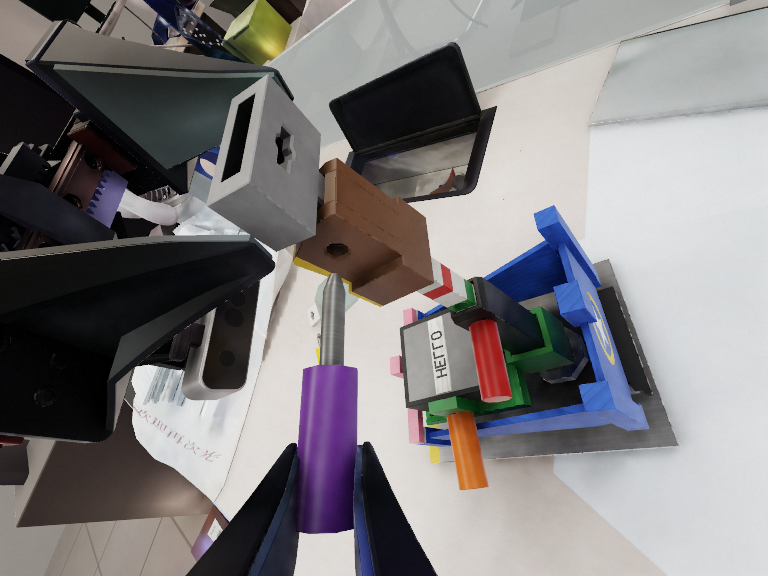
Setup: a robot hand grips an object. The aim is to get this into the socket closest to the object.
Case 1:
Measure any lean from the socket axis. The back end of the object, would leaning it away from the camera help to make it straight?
No

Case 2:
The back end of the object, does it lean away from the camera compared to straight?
Yes

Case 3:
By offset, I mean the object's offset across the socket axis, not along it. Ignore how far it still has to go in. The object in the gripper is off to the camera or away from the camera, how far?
To the camera, 3 mm.

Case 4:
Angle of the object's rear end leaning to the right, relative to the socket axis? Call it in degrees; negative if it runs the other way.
-1.0

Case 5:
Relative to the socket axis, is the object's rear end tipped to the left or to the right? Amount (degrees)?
Left, 1.0 degrees

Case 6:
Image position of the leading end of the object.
(334, 274)

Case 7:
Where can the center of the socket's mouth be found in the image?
(337, 251)

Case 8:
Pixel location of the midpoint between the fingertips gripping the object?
(331, 459)

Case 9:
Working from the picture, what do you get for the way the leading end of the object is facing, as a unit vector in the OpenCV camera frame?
[-0.02, -0.92, 0.40]

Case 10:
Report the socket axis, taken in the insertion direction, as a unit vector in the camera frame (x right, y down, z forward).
[-0.05, -0.87, 0.49]

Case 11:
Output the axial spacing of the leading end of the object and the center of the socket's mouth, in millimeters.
11 mm

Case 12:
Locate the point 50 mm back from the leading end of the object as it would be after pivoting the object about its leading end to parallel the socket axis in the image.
(331, 445)

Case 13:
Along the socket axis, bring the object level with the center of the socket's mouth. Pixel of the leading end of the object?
(335, 245)
